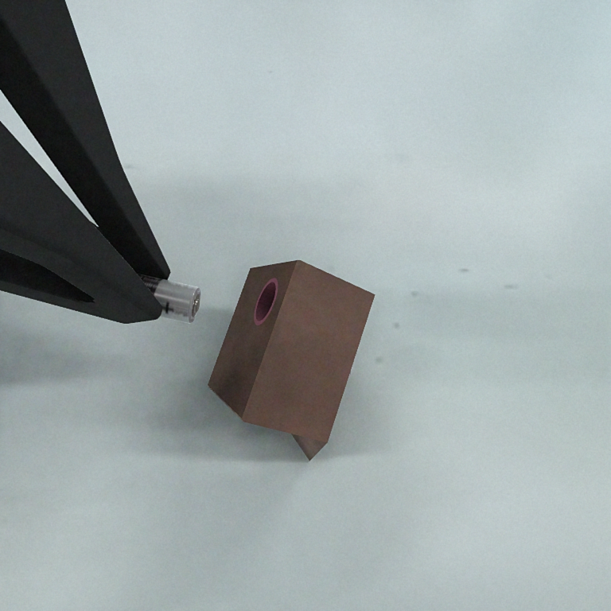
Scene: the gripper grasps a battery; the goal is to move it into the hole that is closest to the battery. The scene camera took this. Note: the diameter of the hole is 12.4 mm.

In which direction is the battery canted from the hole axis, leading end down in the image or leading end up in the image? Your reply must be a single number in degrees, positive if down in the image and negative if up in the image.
-8
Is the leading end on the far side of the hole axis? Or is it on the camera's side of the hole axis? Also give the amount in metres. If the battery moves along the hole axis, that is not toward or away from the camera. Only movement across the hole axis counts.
camera's side, 0.001 m
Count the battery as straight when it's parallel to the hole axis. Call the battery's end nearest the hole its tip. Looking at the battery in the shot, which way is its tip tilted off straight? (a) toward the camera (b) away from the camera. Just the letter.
a
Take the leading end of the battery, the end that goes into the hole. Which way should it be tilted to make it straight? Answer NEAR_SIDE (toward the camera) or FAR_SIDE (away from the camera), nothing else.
FAR_SIDE
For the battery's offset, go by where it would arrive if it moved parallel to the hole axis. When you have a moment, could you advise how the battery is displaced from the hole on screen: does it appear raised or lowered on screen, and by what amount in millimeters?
Lowered, 8 mm
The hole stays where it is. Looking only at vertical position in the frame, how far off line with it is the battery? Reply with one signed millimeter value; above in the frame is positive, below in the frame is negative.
-8 mm
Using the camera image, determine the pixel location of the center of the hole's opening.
(265, 301)
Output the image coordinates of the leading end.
(198, 306)
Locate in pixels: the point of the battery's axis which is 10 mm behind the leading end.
(162, 298)
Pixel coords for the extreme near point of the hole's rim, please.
(272, 303)
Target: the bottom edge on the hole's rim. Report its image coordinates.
(258, 321)
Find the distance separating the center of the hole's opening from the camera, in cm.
12.1 cm
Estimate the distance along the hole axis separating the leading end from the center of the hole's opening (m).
0.018 m
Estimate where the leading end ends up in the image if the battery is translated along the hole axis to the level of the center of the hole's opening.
(257, 327)
